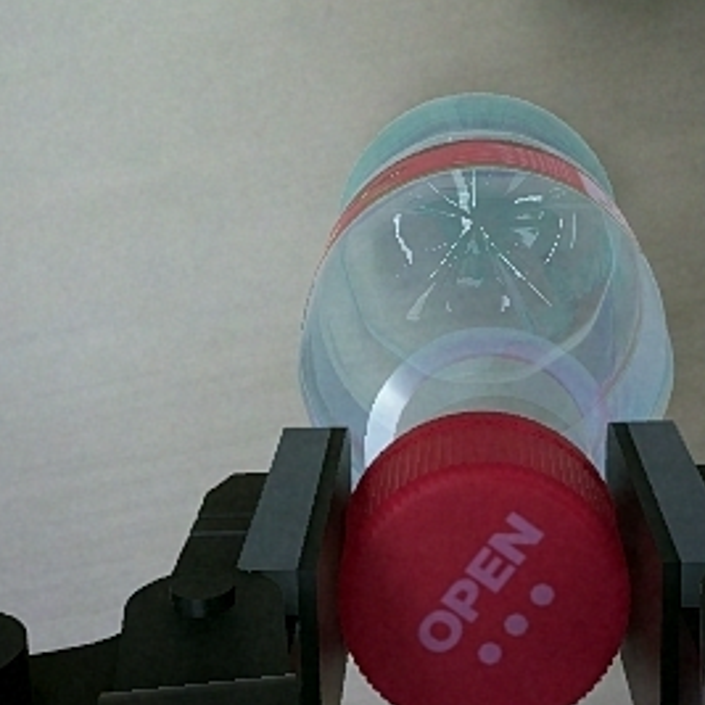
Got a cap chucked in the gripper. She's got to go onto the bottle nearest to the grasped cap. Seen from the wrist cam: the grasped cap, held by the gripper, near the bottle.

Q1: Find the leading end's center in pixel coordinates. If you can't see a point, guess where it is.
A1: (481, 541)

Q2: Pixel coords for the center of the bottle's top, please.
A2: (490, 450)

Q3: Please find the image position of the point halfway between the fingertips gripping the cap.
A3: (481, 535)

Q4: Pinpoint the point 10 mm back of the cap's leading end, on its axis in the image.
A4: (483, 583)

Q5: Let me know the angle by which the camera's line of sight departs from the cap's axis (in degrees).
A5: 24

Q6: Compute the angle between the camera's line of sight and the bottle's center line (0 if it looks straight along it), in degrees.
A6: 21

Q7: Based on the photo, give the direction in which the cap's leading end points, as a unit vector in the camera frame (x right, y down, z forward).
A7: [-0.02, -0.18, 0.98]

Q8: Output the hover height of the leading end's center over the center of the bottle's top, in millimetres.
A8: 32.4

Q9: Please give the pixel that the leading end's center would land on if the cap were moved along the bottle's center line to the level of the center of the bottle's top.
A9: (477, 433)

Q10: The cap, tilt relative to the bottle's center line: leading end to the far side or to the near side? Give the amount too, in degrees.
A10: 1° to the far side

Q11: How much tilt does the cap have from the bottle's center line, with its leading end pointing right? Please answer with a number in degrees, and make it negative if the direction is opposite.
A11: -1

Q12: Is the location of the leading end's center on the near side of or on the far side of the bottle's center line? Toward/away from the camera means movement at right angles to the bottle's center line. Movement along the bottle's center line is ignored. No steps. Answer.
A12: Near side

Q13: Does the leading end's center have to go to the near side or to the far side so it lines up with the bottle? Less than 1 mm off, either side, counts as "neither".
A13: Far side
